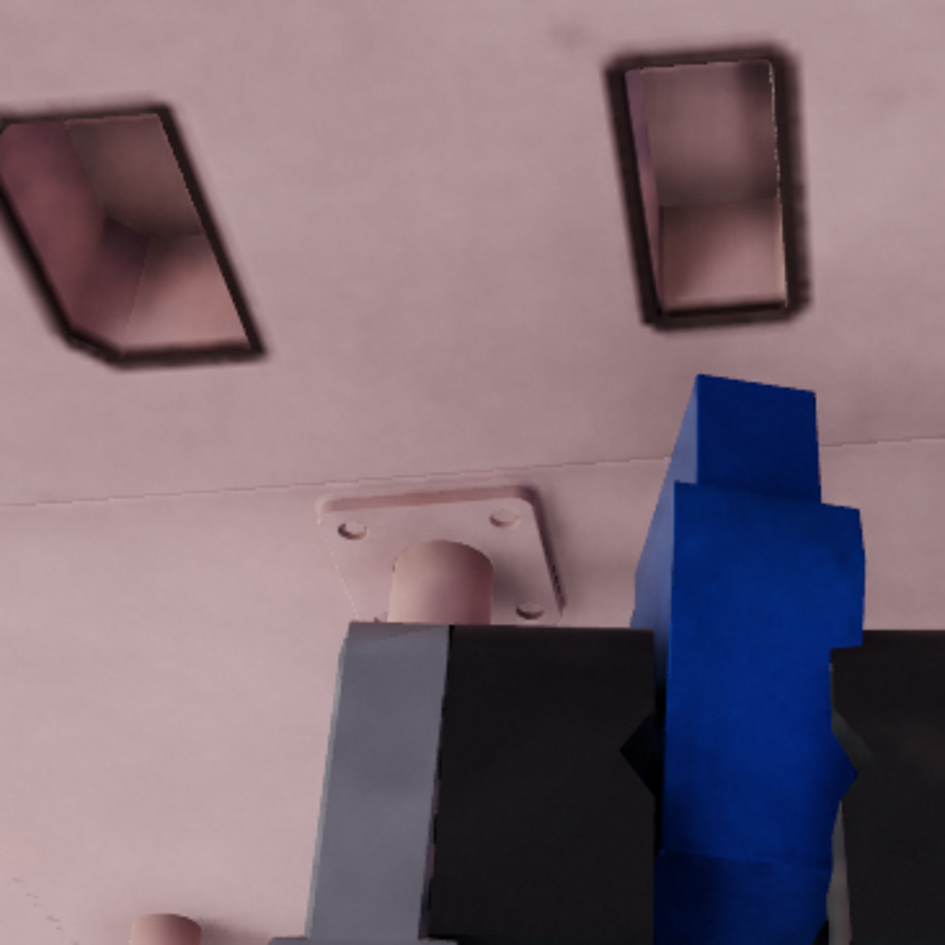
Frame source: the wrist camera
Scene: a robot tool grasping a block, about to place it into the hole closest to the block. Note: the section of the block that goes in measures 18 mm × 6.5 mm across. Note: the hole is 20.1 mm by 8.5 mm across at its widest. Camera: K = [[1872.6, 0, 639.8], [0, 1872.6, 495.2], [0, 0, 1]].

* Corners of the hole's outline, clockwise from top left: (621, 72), (771, 58), (789, 309), (657, 320)
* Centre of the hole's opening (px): (710, 198)
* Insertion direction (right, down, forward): [0.00, -0.77, 0.63]
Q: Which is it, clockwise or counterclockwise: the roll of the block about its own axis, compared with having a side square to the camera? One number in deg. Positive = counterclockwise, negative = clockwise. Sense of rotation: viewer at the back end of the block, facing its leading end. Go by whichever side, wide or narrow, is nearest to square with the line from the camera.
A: -13
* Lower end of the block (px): (719, 488)
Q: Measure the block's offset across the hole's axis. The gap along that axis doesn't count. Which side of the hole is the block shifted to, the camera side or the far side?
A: The far side, 3.0 mm.
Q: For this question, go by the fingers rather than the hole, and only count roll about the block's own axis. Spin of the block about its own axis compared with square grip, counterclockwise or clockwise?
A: Clockwise
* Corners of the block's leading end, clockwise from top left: (696, 372), (816, 388), (739, 589), (633, 576)
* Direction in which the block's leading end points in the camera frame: [0.01, -0.77, 0.64]
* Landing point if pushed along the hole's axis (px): (709, 235)
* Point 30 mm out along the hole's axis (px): (726, 597)
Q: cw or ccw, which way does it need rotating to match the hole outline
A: ccw
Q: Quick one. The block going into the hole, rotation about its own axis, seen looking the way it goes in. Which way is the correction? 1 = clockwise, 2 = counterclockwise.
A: 2
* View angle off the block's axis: 50°
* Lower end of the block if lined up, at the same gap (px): (721, 453)
